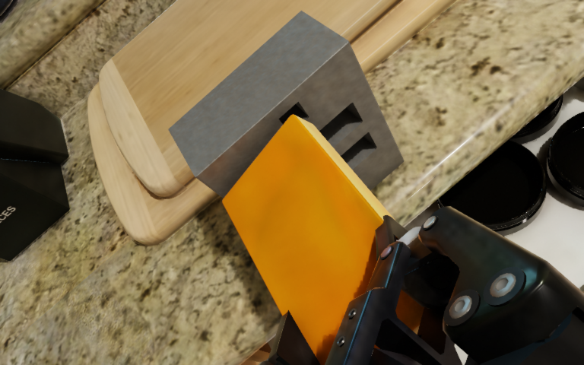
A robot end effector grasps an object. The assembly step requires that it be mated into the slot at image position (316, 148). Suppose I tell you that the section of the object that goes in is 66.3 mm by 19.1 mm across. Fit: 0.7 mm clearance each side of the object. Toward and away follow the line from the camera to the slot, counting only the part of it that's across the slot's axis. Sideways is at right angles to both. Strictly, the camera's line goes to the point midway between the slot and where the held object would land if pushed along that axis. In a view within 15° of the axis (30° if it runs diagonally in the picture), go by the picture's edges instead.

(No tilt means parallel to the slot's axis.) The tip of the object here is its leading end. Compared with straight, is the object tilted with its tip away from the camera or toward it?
It's tilted with its tip toward the camera.
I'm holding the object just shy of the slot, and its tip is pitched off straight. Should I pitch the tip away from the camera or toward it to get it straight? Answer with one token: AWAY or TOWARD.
AWAY
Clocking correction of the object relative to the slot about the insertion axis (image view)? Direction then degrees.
CW 18 deg
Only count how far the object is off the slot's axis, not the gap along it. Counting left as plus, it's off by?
28 mm
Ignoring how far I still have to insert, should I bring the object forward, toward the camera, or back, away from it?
I should bring it back.
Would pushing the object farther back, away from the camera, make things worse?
No
